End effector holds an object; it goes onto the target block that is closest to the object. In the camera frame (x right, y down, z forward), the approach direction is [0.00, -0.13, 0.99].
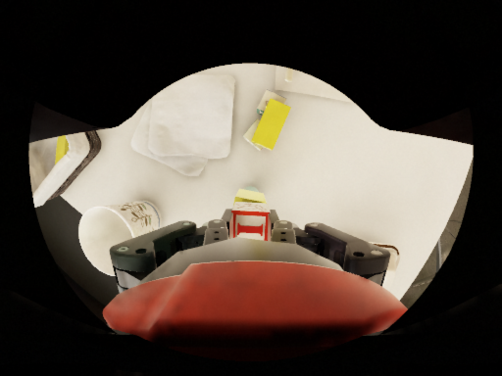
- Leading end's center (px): (251, 218)

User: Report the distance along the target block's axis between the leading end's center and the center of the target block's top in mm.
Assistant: Unclear from nearly end-on: roughly 0 to 12 mm. A side view would settle it.
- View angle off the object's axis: 17.1°

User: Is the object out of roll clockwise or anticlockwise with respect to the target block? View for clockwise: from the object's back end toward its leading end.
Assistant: Anticlockwise

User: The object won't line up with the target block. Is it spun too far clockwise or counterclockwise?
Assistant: It's spun 8.5° too far counterclockwise.
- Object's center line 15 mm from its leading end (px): (250, 223)
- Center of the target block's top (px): (247, 215)
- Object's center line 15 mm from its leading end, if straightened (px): (251, 223)

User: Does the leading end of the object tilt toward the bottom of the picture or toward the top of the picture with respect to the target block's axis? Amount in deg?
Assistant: 2.1° up

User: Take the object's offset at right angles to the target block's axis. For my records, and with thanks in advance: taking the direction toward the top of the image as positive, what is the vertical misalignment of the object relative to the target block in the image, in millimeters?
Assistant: -2.2 mm
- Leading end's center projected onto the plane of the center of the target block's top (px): (251, 217)
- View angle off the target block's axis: 14.1°
